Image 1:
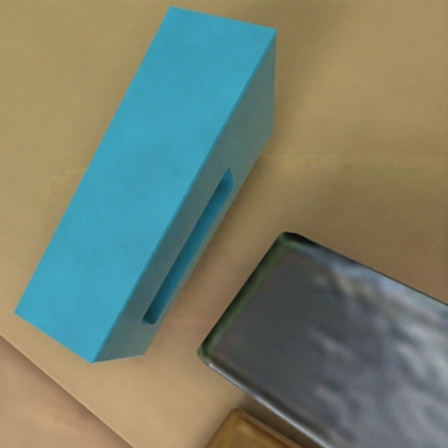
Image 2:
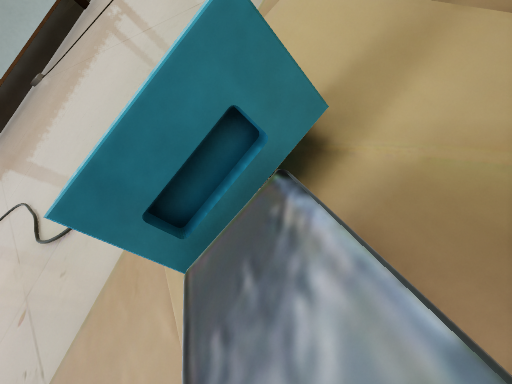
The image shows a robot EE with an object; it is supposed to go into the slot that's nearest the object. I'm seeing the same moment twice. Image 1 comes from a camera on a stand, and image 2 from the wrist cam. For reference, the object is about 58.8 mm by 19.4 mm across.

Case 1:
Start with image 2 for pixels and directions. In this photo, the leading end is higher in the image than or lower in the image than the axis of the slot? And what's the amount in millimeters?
lower, 16 mm
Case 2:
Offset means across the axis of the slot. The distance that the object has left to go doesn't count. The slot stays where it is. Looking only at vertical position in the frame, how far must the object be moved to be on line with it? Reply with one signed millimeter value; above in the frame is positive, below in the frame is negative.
+16 mm
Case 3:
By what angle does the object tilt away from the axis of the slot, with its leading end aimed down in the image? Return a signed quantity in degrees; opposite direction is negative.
1
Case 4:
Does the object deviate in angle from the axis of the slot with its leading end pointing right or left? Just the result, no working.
right
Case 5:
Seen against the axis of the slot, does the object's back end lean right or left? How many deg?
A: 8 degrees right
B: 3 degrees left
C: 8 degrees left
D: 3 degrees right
C
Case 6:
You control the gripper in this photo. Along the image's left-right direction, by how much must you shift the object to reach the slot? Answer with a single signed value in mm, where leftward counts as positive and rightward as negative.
+9 mm
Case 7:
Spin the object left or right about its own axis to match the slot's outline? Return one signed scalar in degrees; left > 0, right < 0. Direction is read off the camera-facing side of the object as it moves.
-1
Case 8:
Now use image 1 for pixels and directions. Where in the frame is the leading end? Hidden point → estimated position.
(240, 296)
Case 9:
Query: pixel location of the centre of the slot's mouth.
(188, 252)
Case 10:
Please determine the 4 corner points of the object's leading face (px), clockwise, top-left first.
(282, 228), (286, 240), (203, 354), (193, 353)
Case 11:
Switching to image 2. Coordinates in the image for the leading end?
(245, 230)
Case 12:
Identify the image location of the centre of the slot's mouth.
(207, 177)
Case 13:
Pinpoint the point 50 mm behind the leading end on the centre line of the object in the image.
(289, 347)
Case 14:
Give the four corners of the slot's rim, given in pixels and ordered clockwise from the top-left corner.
(233, 101), (270, 138), (184, 241), (138, 219)
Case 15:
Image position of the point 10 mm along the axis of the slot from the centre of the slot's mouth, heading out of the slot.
(212, 185)
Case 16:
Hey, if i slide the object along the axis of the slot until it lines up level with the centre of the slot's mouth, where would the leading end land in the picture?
(229, 205)
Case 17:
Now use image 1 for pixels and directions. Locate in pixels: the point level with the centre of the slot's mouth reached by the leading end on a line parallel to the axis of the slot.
(188, 271)
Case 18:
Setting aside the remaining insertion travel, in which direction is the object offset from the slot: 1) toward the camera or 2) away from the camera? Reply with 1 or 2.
2
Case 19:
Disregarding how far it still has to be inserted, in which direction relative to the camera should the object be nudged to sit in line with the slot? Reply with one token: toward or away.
toward
